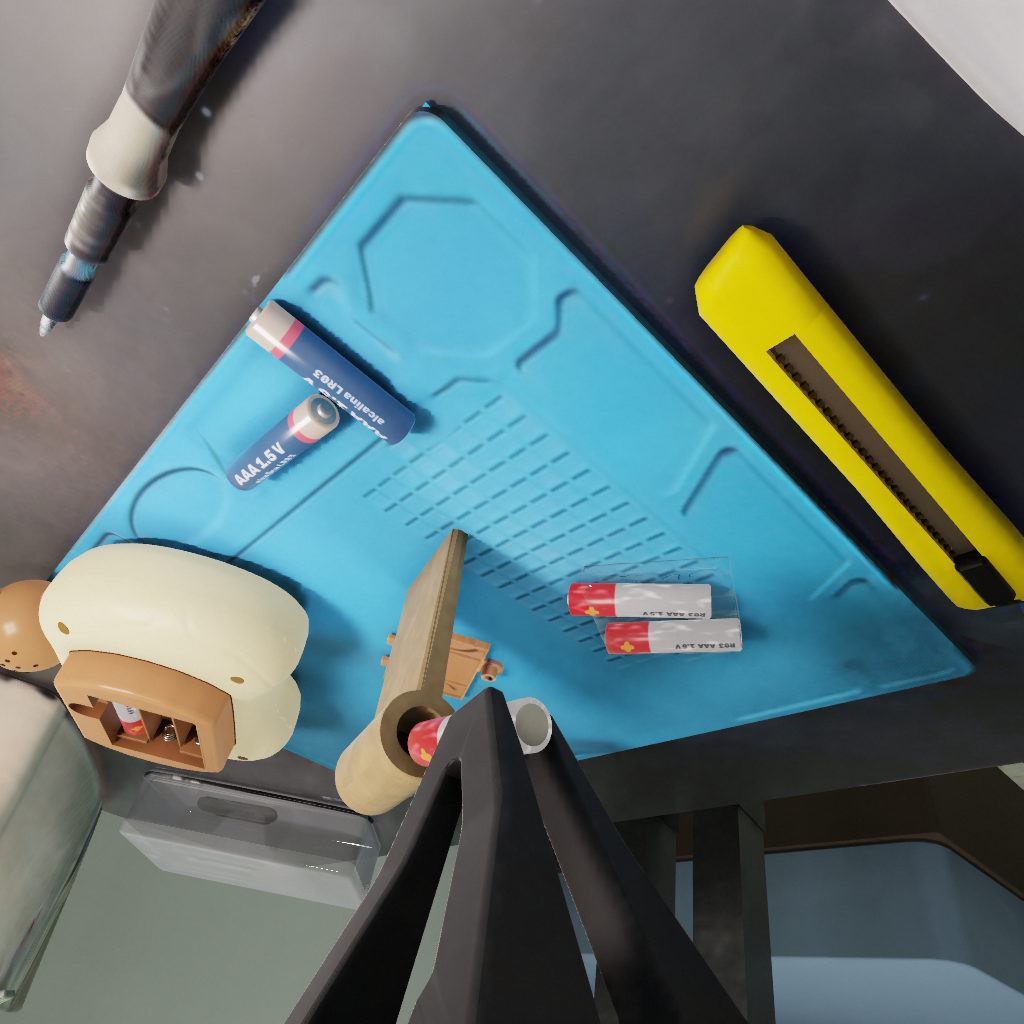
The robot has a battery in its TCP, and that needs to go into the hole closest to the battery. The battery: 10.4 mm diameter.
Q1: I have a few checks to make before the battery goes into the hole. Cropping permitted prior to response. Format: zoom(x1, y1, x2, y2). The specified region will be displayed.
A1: zoom(360, 670, 490, 800)
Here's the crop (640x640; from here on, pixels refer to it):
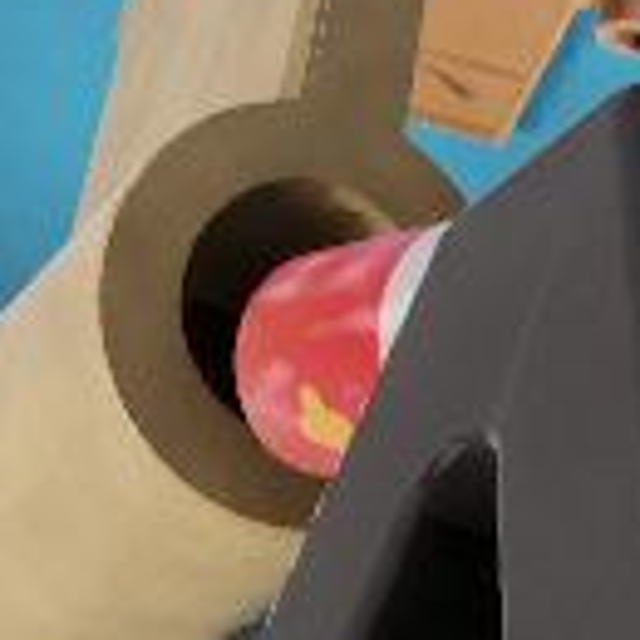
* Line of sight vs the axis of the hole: 26°
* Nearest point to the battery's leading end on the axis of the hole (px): [329, 288]
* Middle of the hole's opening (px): [306, 308]
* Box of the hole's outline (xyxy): [180, 178, 429, 442]
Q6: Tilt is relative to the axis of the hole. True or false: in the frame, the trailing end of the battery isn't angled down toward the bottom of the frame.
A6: False
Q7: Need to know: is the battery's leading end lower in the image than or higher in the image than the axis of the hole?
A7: Lower
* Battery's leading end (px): [315, 364]
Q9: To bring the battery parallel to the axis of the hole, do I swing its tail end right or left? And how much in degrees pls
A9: Left, 9°
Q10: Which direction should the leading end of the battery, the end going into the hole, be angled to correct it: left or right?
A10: right
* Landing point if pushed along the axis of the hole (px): [292, 383]
